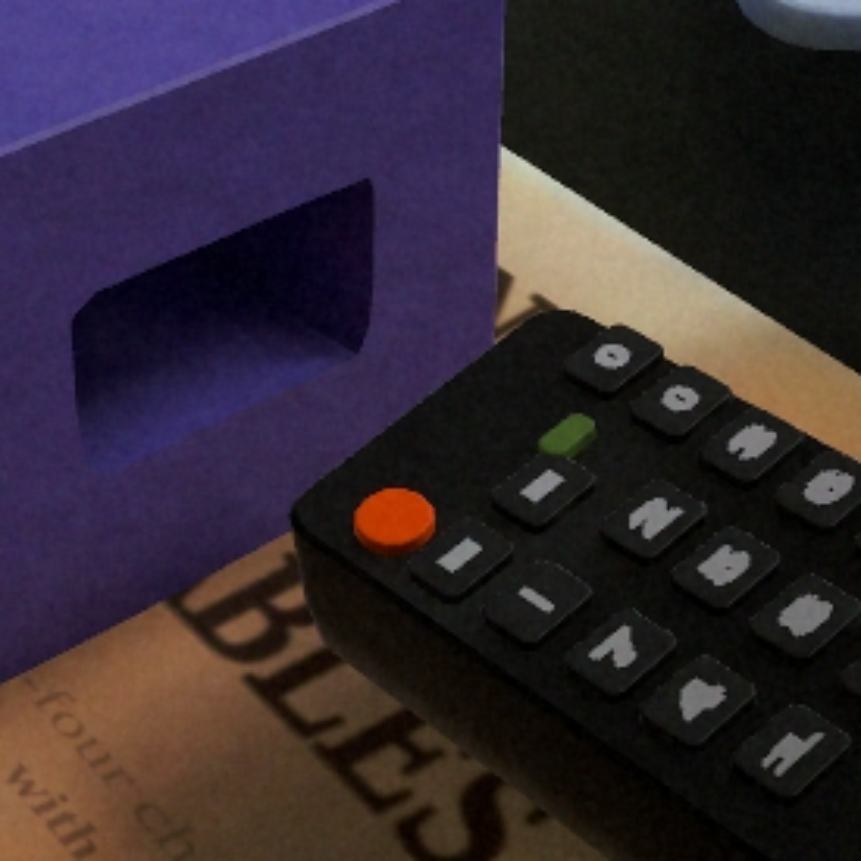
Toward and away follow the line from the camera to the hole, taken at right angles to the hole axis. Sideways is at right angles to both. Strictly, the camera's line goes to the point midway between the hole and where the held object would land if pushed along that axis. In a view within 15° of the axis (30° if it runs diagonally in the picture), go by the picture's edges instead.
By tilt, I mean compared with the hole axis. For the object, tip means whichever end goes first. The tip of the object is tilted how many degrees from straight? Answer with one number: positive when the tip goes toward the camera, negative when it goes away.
+4°
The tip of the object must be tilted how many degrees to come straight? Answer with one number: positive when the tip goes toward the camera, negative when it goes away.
-4°
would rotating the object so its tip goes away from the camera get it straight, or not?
yes
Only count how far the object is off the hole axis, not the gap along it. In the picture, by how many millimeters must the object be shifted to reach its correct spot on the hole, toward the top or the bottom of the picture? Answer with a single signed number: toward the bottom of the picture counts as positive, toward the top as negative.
-1.4 mm
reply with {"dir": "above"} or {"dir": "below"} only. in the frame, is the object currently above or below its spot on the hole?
{"dir": "below"}
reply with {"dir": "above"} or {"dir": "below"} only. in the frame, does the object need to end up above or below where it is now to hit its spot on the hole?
{"dir": "above"}
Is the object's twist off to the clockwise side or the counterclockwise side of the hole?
counterclockwise
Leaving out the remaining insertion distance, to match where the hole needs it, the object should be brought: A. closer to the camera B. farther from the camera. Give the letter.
A
